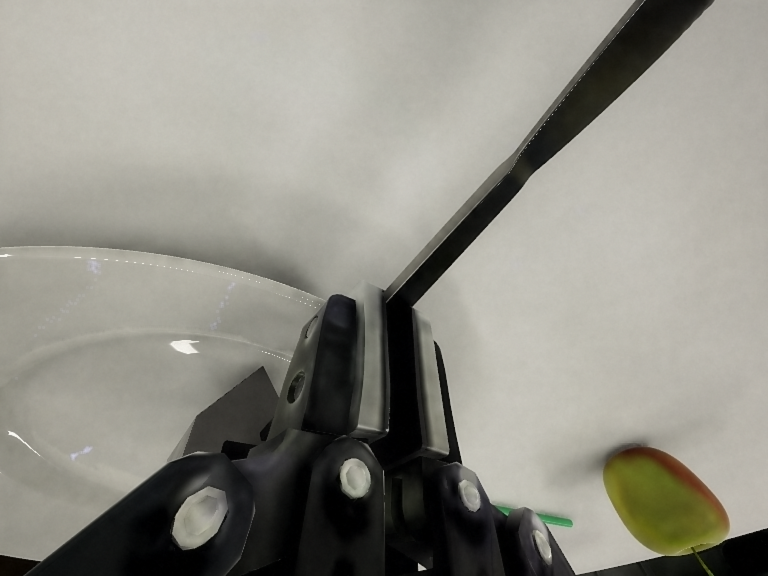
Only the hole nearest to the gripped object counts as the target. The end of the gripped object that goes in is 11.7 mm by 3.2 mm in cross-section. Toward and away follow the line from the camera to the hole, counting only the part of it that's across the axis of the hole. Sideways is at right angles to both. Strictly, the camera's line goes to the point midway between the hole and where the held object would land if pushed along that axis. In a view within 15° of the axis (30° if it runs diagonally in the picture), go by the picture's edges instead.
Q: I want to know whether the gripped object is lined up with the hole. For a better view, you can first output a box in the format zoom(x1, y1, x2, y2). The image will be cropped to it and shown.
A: zoom(170, 380, 320, 530)
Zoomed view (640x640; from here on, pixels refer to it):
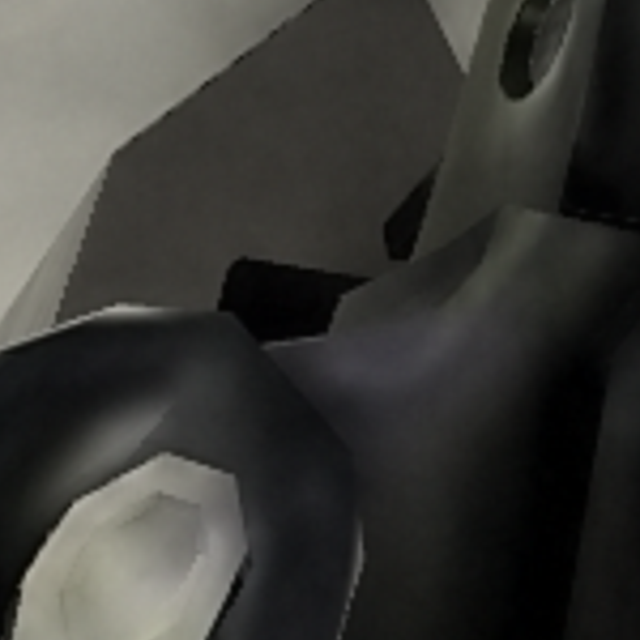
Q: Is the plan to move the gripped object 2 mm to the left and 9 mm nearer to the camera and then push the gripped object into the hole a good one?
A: No. Twist the gripped object 22° clockwise, as seen from its tail end. Then make that move, and slide it straight in.
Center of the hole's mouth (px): (323, 322)
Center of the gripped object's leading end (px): (443, 233)
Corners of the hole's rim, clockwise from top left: (230, 255), (428, 288), (415, 388), (203, 361)
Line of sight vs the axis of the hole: 30°
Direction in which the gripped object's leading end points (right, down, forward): [-0.59, 0.69, 0.43]
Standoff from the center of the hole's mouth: 4 mm
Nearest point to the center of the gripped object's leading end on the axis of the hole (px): (345, 296)
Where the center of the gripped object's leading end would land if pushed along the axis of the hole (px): (421, 257)
